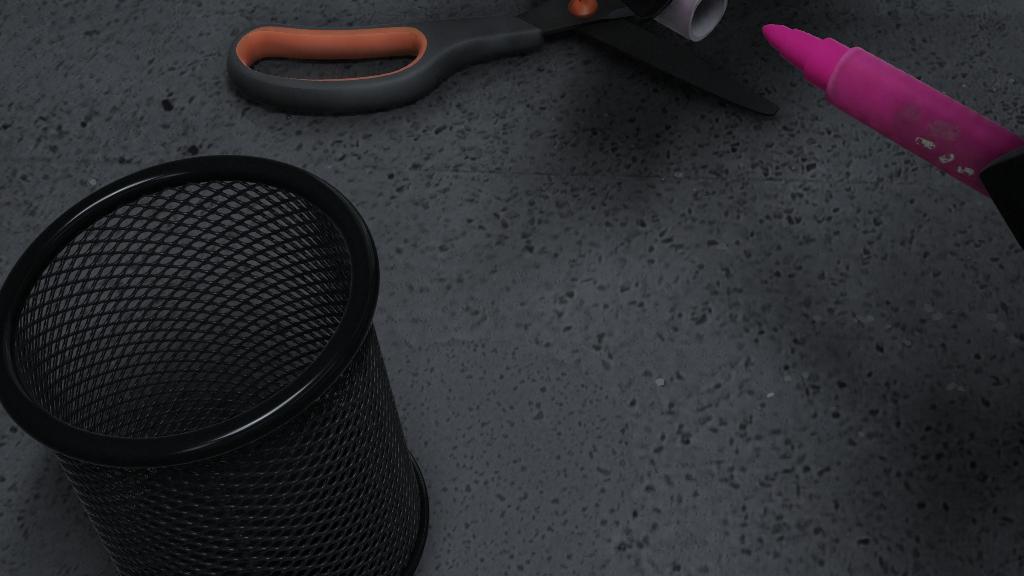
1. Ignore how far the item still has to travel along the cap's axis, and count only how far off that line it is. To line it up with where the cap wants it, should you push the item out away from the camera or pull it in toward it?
Push out

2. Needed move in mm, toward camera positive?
-3.7 mm

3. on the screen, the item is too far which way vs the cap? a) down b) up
b

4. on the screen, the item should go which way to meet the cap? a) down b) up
a
